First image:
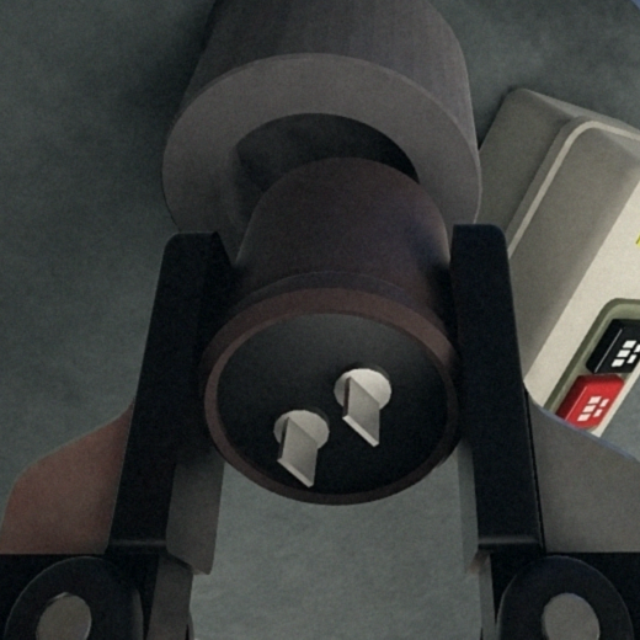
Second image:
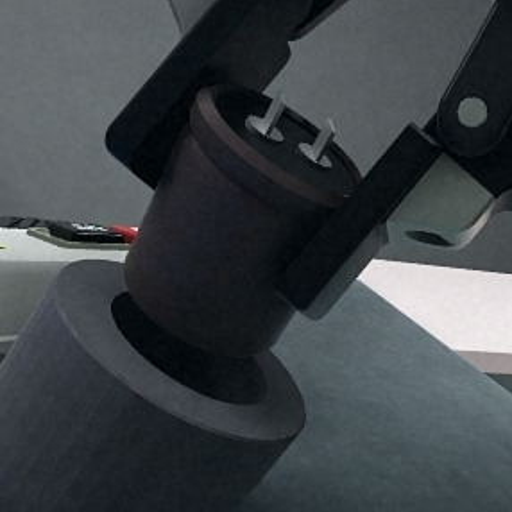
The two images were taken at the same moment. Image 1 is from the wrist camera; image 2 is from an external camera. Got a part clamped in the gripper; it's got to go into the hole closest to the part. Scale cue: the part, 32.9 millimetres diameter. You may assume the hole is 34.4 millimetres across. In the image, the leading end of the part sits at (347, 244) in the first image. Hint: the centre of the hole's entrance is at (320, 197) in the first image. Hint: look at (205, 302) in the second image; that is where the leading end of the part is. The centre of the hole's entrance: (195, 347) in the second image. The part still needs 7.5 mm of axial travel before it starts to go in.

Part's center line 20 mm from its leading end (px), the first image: (340, 316)
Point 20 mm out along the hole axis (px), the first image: (308, 283)
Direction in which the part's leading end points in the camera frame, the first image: [0.02, -0.41, 0.91]
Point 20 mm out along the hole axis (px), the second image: (248, 271)
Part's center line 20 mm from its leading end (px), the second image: (246, 225)
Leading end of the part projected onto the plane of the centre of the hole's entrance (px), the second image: (186, 329)
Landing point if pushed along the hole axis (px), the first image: (350, 214)
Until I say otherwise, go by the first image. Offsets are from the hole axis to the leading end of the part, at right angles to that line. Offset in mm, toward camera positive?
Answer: -3.2 mm
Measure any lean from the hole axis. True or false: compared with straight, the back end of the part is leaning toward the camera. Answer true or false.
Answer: true
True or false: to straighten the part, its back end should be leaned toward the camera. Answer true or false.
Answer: false
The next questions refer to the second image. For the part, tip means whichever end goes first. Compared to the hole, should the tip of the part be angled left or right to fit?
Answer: Left.
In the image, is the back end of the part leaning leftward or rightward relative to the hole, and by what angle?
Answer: Leftward, 5°
